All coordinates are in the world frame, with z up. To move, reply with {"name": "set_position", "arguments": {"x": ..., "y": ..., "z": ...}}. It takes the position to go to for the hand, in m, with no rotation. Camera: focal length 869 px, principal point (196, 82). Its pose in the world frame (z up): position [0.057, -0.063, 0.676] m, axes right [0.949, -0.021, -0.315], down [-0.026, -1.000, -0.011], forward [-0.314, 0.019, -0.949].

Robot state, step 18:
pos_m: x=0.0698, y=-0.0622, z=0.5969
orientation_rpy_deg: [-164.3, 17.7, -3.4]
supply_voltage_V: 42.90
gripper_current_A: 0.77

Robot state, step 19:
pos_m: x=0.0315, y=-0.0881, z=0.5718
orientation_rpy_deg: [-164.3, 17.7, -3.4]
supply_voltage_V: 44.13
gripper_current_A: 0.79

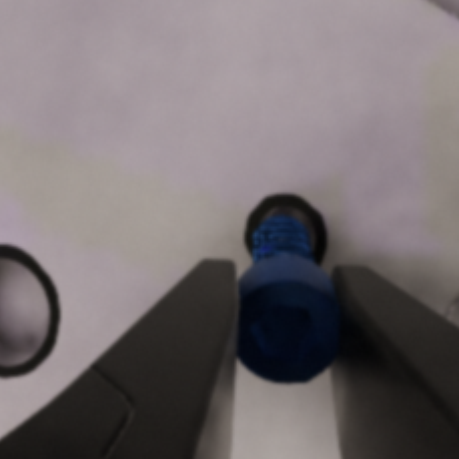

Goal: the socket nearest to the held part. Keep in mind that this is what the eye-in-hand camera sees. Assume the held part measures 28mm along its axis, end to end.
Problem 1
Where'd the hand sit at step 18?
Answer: x=0.0698, y=-0.0622, z=0.5969
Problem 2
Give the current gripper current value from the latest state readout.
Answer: 0.79 A
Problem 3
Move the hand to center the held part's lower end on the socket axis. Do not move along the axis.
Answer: {"name": "set_position", "arguments": {"x": 0.0316, "y": -0.0879, "z": 0.5718}}
